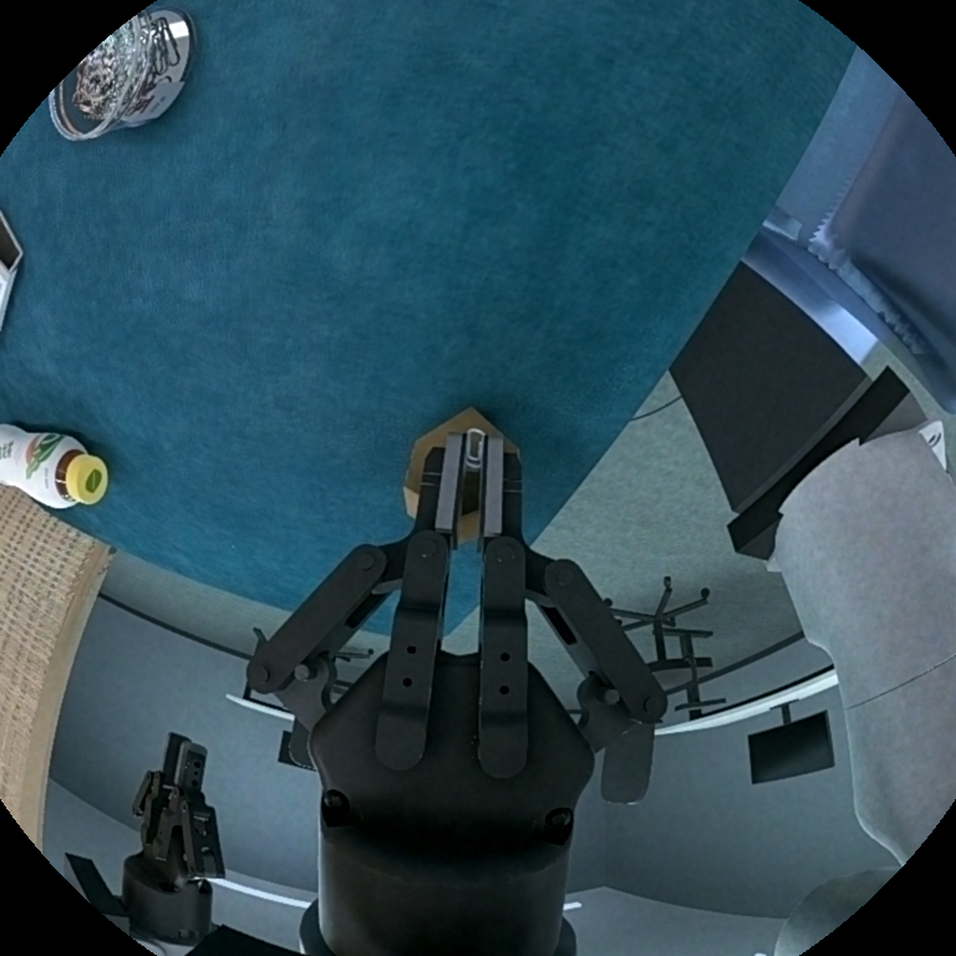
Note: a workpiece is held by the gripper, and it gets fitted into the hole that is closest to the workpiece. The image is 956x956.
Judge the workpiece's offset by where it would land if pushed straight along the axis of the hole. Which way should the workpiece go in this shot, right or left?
It should go left.

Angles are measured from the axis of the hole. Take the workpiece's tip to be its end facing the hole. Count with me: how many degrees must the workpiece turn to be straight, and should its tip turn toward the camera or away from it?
16 degrees, toward the camera.

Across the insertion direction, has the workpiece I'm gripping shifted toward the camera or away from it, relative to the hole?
It has shifted toward the camera.

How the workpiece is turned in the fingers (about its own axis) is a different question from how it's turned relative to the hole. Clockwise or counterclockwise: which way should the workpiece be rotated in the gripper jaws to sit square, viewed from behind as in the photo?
Counterclockwise

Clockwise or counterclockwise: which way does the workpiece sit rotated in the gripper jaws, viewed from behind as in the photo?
Clockwise

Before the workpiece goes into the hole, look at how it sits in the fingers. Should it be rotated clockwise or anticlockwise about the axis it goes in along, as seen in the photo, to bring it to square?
It should be rotated anticlockwise.

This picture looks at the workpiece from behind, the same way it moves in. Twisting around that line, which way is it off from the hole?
Clockwise.

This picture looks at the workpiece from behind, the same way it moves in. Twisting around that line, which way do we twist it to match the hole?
Counterclockwise.

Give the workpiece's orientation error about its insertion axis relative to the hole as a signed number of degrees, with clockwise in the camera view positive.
11°
